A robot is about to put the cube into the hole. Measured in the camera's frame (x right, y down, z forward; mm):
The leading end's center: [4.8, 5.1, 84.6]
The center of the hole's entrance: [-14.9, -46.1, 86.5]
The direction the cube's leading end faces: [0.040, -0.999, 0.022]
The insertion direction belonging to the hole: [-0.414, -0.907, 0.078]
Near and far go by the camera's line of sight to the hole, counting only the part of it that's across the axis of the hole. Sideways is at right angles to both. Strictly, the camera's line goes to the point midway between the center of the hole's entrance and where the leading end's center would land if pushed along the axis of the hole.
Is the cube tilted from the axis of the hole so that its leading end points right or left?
Right

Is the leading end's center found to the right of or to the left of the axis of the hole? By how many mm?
Left, 3 mm

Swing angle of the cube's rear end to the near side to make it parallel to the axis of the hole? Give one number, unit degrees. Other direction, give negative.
+2

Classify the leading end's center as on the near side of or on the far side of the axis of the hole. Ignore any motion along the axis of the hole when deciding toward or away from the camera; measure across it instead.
Far side
